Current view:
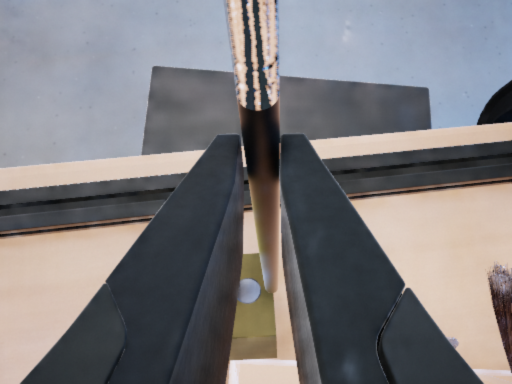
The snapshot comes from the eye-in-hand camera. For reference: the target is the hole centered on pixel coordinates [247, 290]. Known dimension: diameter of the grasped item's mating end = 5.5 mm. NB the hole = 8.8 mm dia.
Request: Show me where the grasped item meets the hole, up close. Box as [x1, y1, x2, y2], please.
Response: [200, 240, 330, 370]
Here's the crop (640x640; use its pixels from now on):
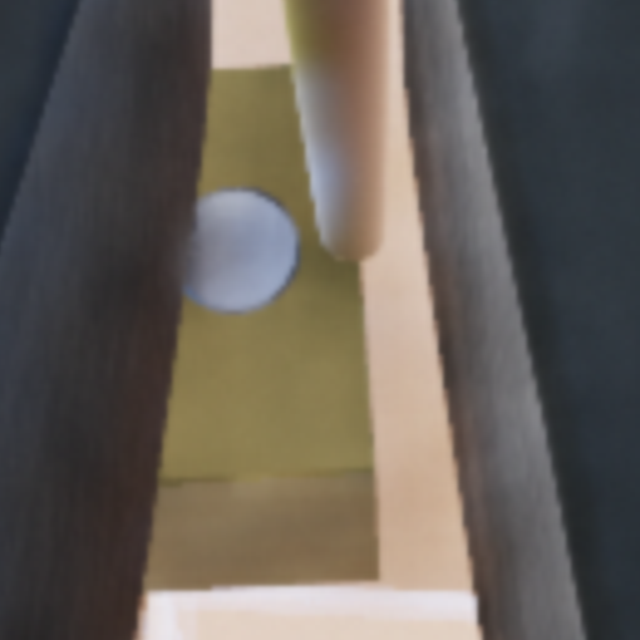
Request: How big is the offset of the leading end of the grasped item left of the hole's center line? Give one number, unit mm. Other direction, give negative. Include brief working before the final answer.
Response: Leading end at [353, 233], hole at [235, 249]
Gap along the axis ≈ 2.1 mm
Pushed straight in, it lands at [354, 242]
Its miss has a component of 118.4 px right
Scale that way ≈ 13.58 px/mm
Offset = 118.4 / 13.58 = 8.7 mm
=> -8.7
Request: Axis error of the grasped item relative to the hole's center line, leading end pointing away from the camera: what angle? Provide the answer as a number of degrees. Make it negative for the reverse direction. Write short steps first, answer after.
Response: If it were straight, the grasped item would be seen about 19° from end-on
It's seen about 14° from end-on
Its back end leans 19 - 14 = 5° toward the camera, so its leading end points away from the camera
=> 5
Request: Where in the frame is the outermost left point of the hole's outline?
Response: [175, 257]
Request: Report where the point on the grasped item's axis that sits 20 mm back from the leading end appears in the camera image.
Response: [347, 153]
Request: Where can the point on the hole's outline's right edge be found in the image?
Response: [295, 241]
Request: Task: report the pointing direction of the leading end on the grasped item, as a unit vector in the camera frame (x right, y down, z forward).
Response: [0.05, 0.46, 0.89]
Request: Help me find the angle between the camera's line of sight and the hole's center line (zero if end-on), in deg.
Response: 19
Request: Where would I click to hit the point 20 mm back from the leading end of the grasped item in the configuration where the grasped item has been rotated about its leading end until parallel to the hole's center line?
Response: [348, 131]
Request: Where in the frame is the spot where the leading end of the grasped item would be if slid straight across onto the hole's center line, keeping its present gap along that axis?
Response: [233, 239]
